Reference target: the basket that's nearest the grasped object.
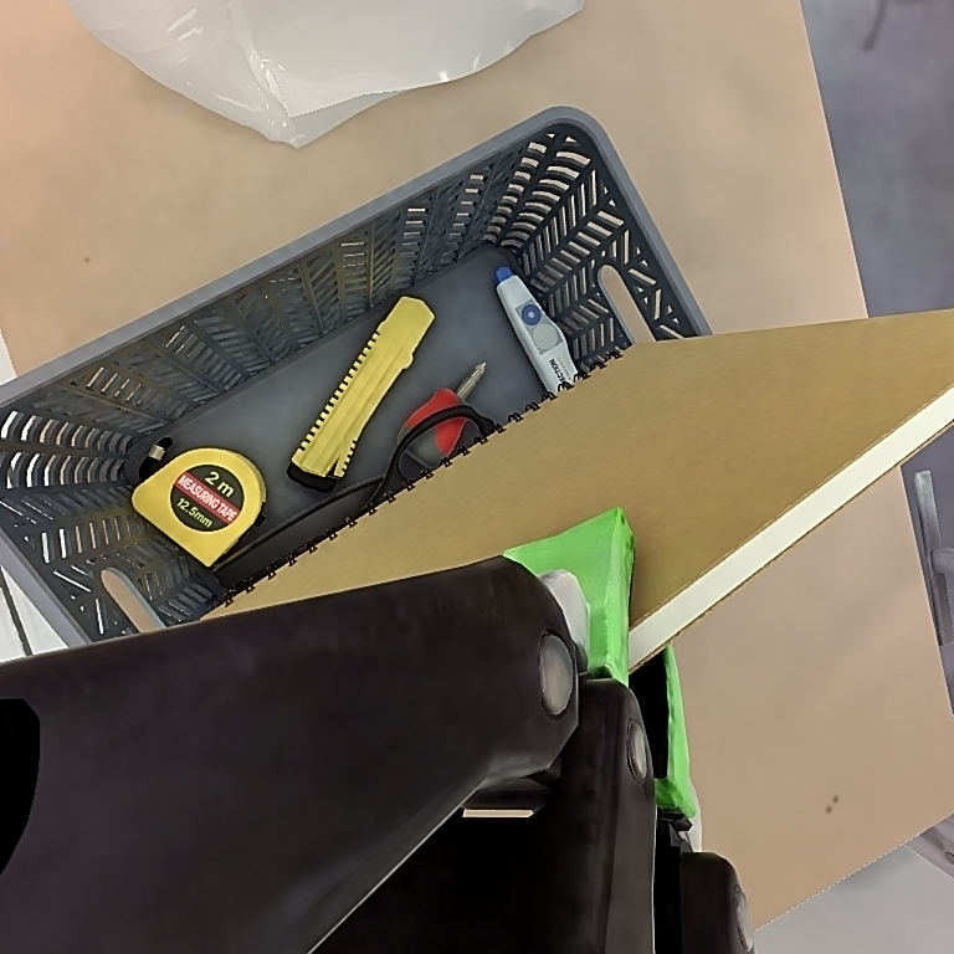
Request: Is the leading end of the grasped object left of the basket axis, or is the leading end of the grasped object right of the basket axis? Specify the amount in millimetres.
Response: Left, 1.7 mm
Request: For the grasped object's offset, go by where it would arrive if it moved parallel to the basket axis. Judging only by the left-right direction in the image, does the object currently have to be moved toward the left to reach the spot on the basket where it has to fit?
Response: No
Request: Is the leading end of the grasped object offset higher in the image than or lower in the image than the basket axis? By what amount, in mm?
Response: Lower, 0.7 mm
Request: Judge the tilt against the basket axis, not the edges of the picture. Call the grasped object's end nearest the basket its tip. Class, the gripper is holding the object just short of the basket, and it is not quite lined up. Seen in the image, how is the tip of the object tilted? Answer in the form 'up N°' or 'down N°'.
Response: up 10°
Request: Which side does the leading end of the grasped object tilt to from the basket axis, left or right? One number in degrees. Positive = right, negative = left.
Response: -5
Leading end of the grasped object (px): (436, 473)
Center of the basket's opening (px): (439, 471)
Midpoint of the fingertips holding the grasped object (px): (593, 588)
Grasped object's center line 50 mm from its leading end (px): (473, 499)
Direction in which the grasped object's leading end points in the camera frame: [-0.31, -0.18, 0.93]
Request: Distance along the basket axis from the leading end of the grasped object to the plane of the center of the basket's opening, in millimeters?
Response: Can't tell exactly when looking along the axis: roughly 0 to 7 mm. A side view would help.
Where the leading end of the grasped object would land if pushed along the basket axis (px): (435, 473)
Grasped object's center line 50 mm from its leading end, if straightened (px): (461, 474)
